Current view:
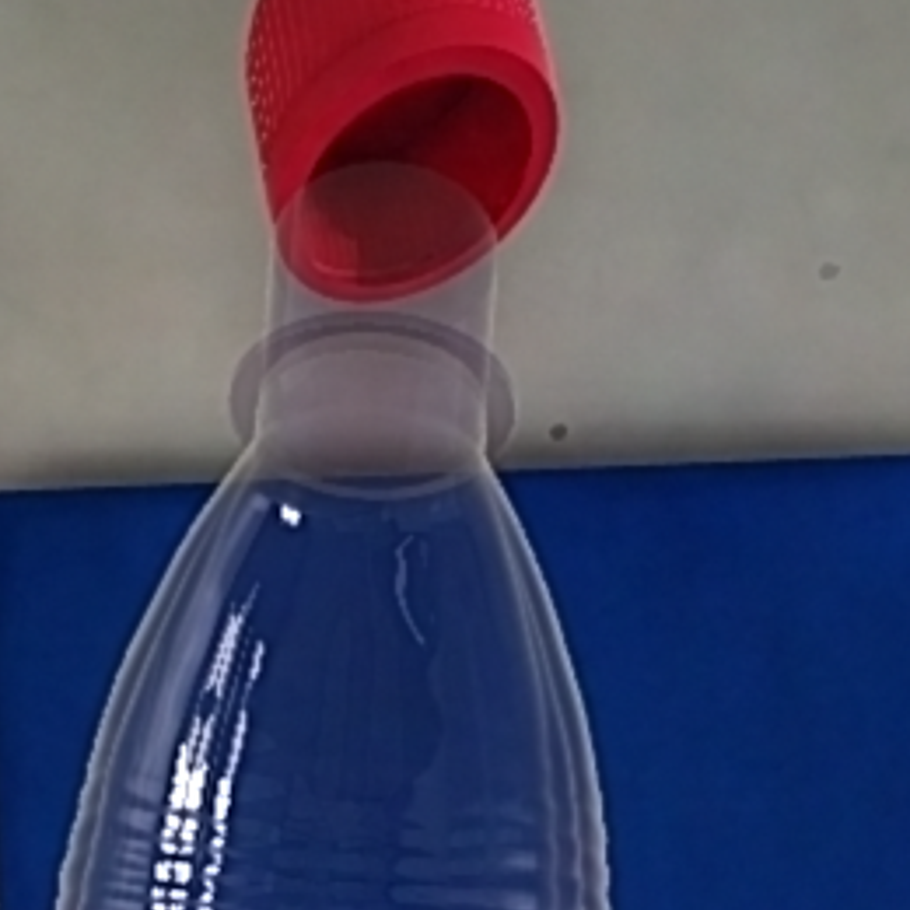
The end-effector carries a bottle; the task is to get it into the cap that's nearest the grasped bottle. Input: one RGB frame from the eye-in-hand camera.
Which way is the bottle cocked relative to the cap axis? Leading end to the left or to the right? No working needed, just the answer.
right

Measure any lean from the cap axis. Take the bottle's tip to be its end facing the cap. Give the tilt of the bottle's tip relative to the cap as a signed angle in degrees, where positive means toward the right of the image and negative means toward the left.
+16°

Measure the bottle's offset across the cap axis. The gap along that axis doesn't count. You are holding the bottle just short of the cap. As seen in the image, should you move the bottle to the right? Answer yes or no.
Yes

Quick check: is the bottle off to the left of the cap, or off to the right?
It's off to the left.

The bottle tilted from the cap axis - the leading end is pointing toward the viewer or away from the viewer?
away
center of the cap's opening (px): [413, 193]
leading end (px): [383, 263]
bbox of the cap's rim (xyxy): [297, 73, 533, 286]
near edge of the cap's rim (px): [394, 88]
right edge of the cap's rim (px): [533, 139]
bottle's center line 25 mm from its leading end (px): [365, 494]
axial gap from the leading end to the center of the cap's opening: 6.2 mm
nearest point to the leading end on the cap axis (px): [425, 251]
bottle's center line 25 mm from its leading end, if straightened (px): [431, 490]
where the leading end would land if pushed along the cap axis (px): [371, 205]
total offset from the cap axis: 4.7 mm
